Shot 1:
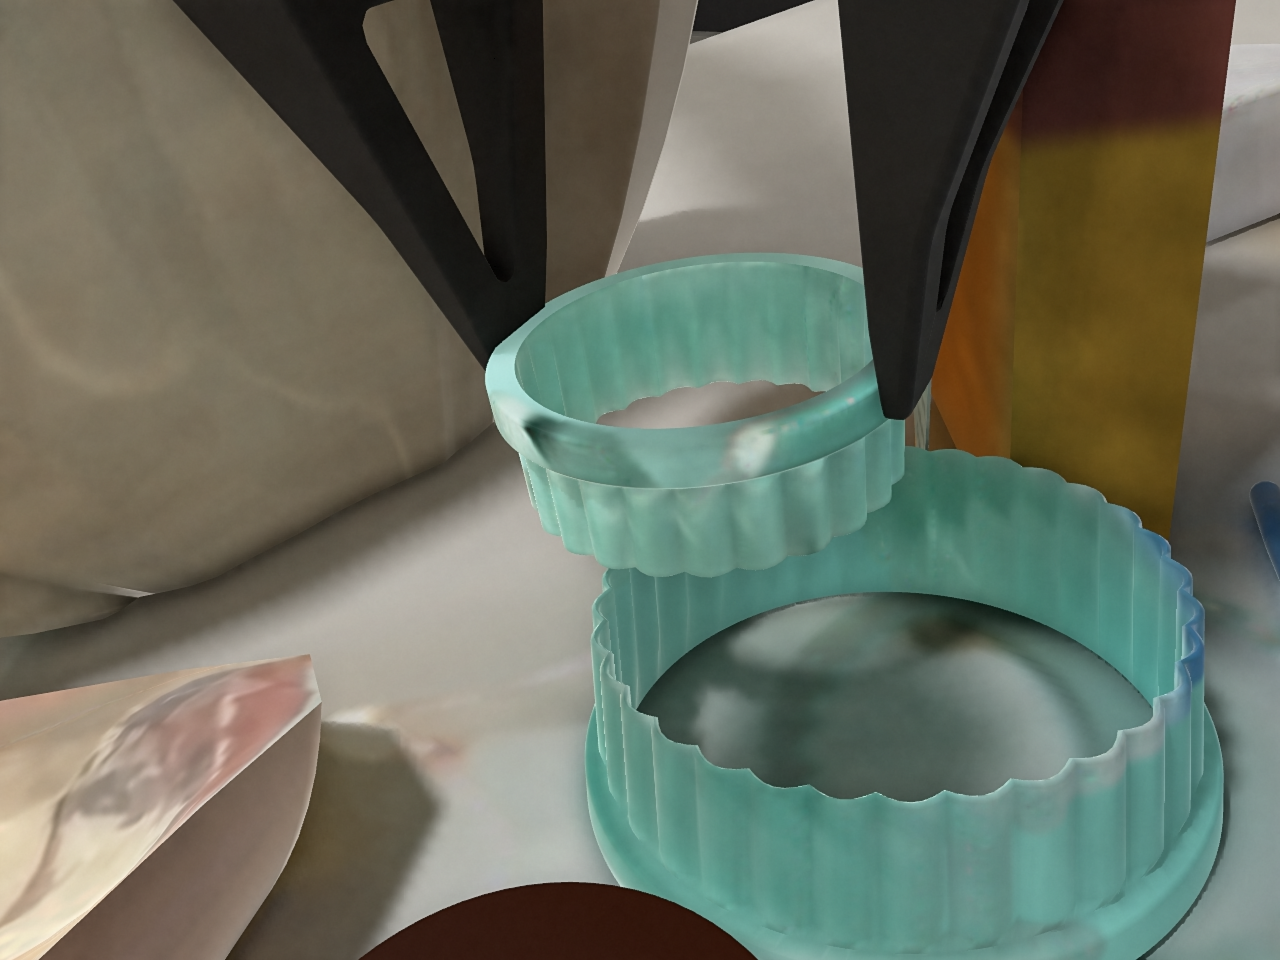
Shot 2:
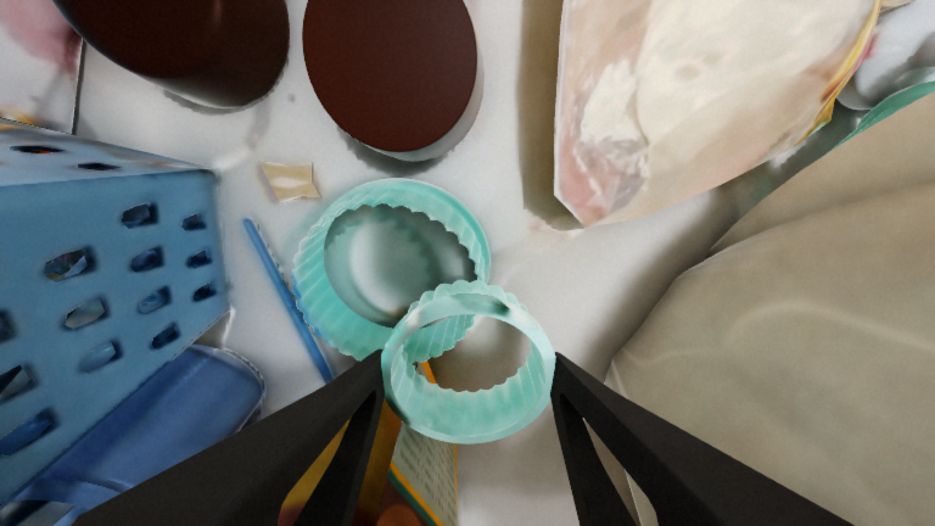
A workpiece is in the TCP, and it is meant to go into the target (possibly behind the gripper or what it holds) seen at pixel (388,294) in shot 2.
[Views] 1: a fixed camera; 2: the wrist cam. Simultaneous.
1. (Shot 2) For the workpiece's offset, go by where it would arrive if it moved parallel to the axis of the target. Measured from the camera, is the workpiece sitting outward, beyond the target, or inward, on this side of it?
Outward
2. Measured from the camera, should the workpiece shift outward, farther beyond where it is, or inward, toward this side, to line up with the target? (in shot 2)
Inward
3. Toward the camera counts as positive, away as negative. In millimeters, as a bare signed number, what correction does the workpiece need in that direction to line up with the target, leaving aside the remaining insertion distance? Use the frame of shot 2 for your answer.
15.4
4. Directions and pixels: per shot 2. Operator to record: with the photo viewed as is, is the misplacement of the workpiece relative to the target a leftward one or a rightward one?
Rightward
